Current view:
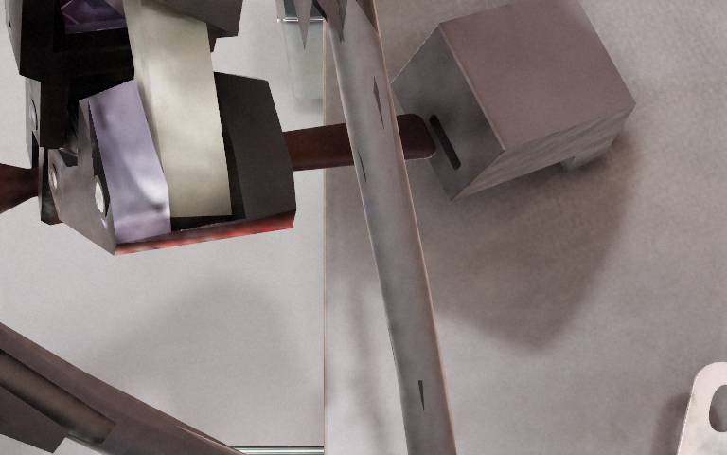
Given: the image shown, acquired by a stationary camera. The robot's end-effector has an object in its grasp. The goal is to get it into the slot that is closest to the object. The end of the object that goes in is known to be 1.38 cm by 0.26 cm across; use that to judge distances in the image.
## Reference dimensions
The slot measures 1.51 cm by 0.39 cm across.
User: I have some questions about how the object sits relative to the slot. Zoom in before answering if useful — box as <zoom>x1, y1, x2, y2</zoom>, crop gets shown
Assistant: <zoom>230, 30, 490, 290</zoom>
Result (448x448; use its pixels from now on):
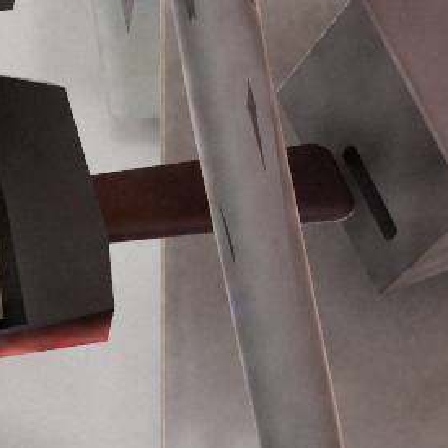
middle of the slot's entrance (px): (369, 192)
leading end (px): (342, 179)
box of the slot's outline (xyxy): [340, 141, 399, 243]
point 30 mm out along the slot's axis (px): (197, 249)
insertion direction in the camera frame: [0.82, -0.29, 0.49]
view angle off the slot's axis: 56°
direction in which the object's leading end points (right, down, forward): [0.91, -0.14, 0.39]
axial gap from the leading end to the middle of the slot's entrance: 2.6 mm
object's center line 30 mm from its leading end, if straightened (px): (169, 235)
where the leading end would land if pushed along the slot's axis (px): (357, 174)
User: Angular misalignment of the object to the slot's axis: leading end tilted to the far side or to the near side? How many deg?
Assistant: near side, 6°
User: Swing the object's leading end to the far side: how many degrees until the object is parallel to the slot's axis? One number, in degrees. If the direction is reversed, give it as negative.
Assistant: 6
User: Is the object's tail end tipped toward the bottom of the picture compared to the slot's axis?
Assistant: no
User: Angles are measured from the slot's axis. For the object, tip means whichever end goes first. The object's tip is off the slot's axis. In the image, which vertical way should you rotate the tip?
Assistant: Up
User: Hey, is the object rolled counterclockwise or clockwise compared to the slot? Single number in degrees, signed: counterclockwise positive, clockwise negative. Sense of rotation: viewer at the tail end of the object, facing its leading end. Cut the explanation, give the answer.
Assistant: 16
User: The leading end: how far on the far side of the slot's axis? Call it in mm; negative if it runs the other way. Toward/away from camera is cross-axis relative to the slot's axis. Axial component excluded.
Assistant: 1.6
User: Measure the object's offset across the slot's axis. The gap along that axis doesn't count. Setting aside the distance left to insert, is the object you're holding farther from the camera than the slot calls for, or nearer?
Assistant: Farther
